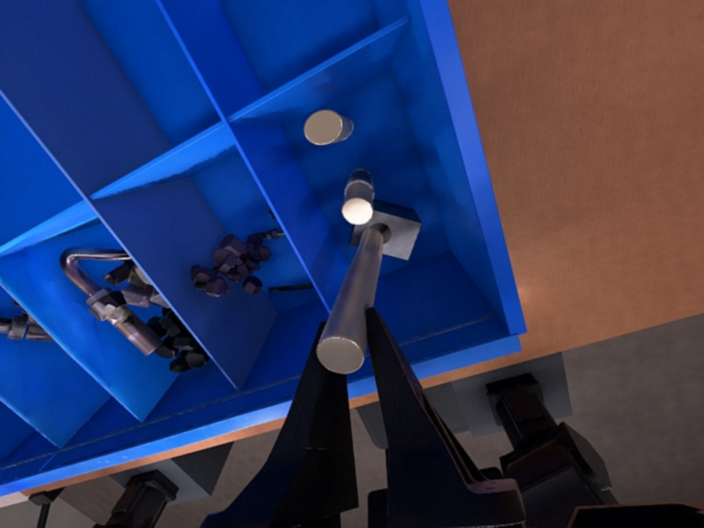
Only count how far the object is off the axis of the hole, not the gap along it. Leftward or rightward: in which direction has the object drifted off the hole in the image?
Leftward

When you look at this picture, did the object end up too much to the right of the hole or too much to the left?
left

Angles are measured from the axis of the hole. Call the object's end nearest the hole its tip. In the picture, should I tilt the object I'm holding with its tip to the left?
Yes

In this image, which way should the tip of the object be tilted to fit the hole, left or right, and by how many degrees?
Left, 6 degrees

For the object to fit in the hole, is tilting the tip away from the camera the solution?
No
